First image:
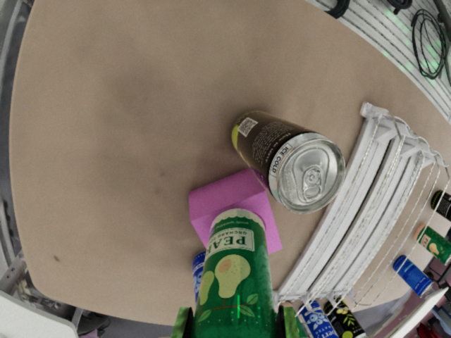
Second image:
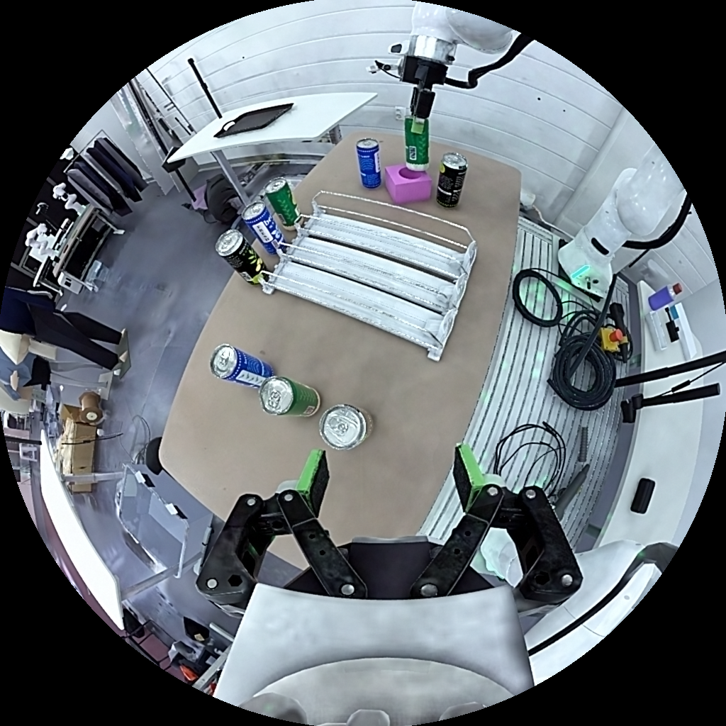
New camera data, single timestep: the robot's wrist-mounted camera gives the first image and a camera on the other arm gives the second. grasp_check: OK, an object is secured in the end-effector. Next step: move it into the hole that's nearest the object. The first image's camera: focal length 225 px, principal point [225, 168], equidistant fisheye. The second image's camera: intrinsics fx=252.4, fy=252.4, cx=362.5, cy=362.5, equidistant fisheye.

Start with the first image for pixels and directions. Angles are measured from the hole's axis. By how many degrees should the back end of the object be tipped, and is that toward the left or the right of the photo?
13.5°, toward the right.
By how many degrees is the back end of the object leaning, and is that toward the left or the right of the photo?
13.5°, toward the left.
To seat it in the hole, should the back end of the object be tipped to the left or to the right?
right
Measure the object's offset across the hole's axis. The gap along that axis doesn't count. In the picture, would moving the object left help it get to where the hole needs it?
No
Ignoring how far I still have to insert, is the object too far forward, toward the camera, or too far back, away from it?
It's too far forward.
